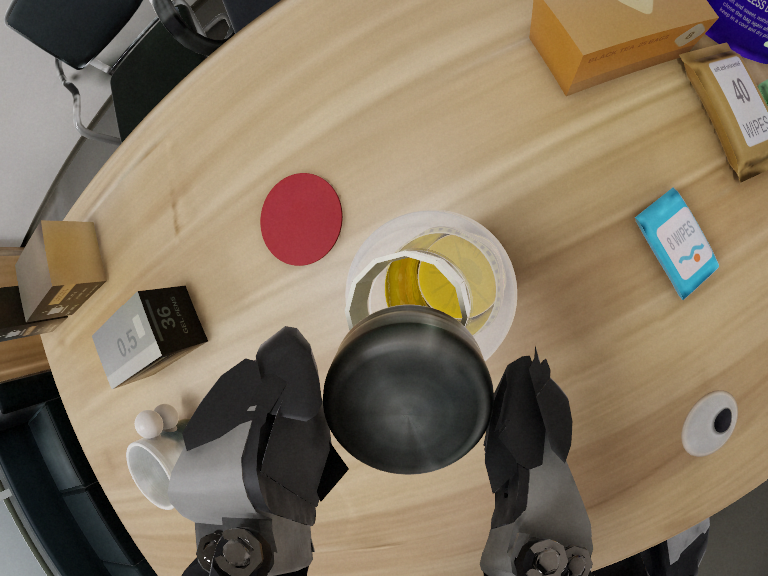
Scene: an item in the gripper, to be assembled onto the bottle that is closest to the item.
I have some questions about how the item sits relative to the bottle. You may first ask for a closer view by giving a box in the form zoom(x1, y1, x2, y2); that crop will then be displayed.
zoom(250, 220, 590, 560)
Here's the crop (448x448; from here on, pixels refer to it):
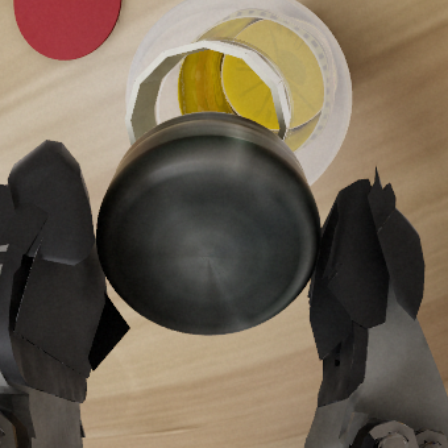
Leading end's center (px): [209, 206]
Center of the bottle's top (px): [202, 124]
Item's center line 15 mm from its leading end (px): [208, 242]
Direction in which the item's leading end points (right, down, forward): [0.07, -0.22, 0.97]
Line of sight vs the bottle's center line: 16°
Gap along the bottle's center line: 5.7 mm
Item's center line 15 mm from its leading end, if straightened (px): [191, 232]
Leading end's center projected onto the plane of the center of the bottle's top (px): [215, 198]

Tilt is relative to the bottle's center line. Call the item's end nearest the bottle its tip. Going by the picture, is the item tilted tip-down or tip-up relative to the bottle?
tip-up

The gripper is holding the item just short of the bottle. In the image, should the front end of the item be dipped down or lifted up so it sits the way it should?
down

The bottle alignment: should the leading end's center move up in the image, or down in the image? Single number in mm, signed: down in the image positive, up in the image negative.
-16.4

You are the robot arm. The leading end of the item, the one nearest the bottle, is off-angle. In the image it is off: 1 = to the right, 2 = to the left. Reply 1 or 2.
2

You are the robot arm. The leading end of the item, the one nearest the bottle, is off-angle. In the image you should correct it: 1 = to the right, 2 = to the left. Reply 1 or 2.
1

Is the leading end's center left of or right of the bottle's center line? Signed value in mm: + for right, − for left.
+3.0

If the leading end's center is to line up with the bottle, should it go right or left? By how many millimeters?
Left, 3.0 mm
